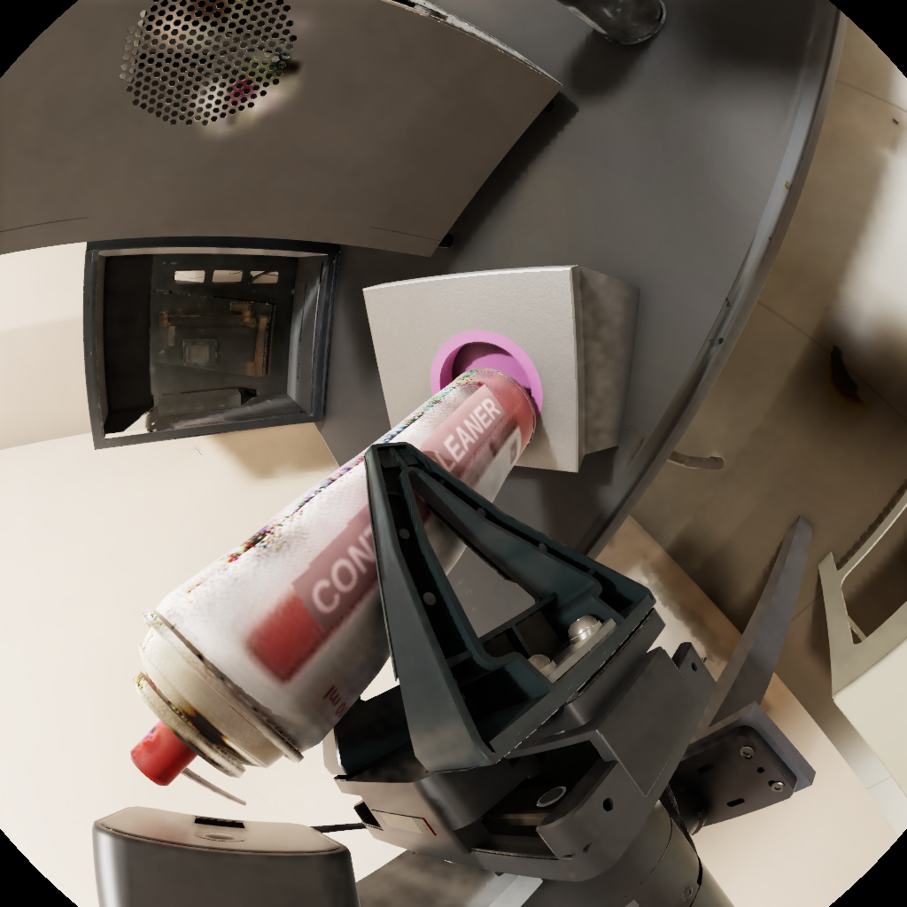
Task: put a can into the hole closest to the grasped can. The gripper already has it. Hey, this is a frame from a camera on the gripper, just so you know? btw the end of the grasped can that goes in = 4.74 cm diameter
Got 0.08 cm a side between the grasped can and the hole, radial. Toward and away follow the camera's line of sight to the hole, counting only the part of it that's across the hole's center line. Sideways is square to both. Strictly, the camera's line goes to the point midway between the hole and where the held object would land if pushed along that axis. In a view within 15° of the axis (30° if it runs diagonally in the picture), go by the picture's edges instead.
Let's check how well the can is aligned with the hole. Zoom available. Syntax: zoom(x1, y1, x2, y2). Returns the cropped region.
zoom(150, 250, 620, 720)
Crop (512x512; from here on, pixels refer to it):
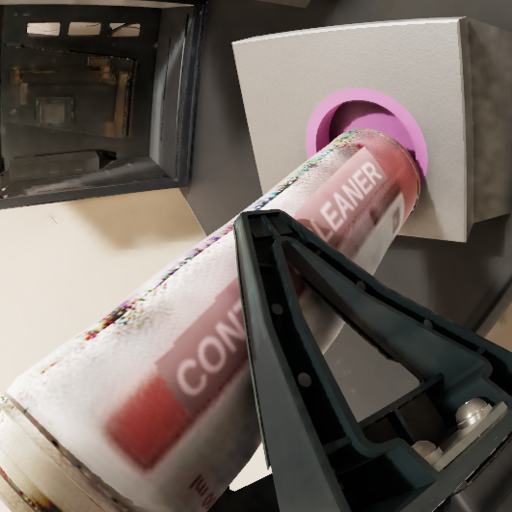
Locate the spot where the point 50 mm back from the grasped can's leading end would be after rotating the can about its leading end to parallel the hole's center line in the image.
(318, 234)
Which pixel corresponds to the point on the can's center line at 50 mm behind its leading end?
(317, 234)
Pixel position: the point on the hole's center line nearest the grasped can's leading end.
(360, 156)
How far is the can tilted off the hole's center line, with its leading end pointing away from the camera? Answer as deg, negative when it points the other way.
0
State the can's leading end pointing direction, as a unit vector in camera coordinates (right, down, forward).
[0.44, -0.47, 0.76]
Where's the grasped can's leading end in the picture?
(370, 178)
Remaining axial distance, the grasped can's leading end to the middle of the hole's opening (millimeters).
3.4 mm
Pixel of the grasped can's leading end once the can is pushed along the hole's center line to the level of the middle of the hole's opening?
(373, 175)
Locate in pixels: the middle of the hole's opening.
(363, 153)
